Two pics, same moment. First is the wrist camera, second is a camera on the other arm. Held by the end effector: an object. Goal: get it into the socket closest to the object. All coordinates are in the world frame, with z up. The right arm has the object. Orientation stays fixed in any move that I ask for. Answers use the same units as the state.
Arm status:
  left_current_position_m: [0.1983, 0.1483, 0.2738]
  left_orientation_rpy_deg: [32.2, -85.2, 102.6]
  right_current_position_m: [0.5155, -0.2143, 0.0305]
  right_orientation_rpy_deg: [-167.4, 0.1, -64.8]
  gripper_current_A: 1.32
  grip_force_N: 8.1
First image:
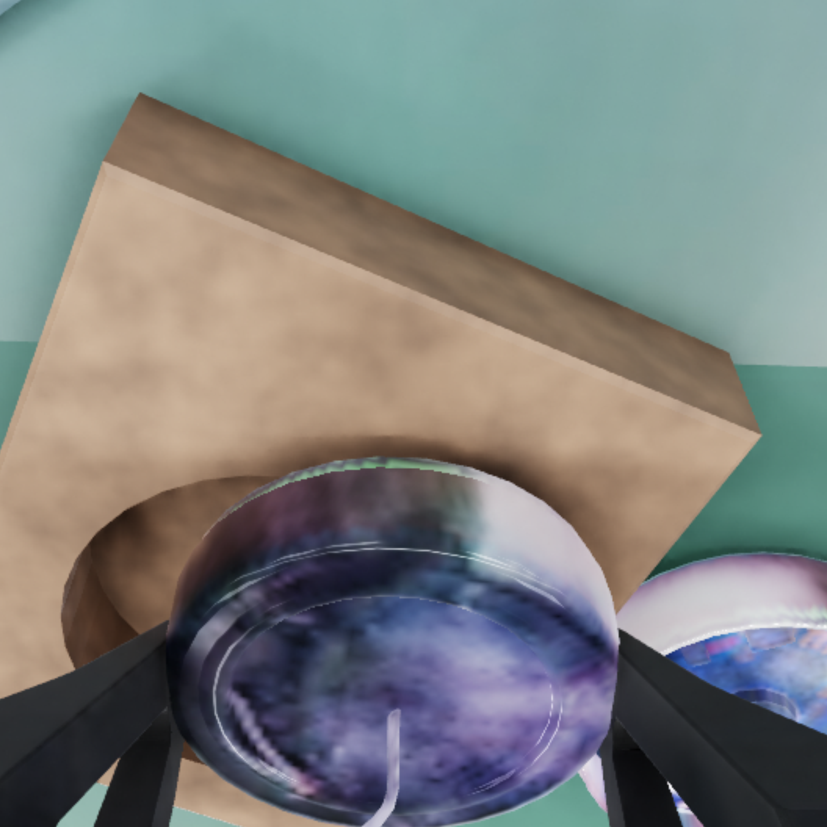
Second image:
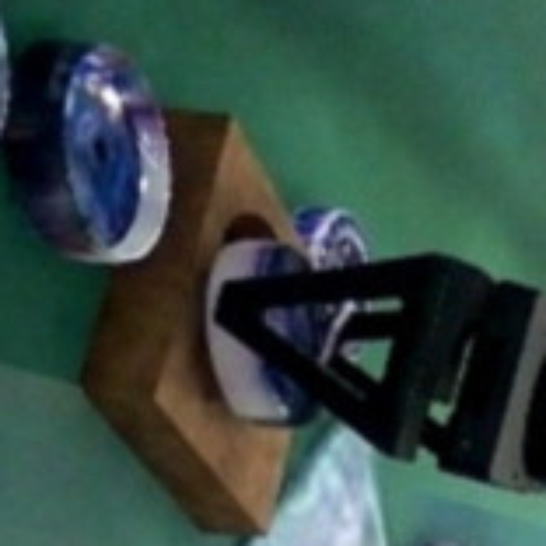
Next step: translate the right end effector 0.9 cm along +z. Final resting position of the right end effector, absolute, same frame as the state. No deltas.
[0.5155, -0.2143, 0.0395]
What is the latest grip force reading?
8.1 N
